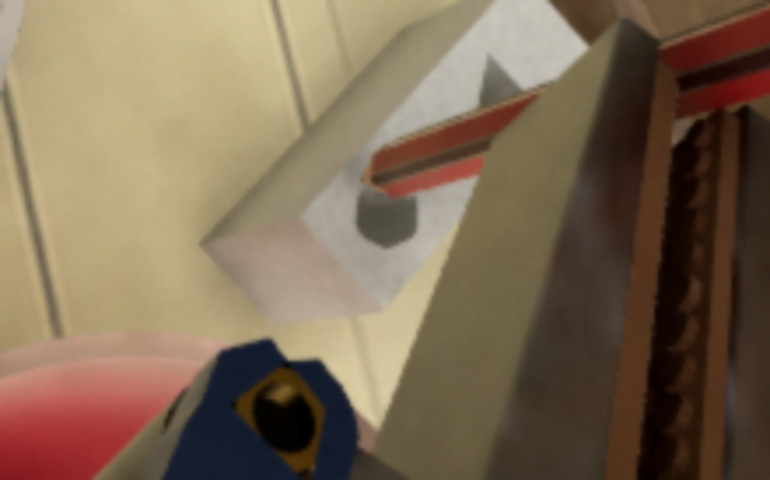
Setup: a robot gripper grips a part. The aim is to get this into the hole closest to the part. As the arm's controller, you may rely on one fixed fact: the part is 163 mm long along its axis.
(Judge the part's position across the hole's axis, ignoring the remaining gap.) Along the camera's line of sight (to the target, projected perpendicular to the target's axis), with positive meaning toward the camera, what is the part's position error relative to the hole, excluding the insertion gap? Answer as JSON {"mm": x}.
{"mm": 3.3}
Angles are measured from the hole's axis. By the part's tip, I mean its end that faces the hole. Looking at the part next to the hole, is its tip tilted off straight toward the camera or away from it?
Its tip is tilted off away from the camera.
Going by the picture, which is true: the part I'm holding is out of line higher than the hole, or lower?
higher
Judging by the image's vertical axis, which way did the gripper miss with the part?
Up
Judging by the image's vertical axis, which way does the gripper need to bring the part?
Down
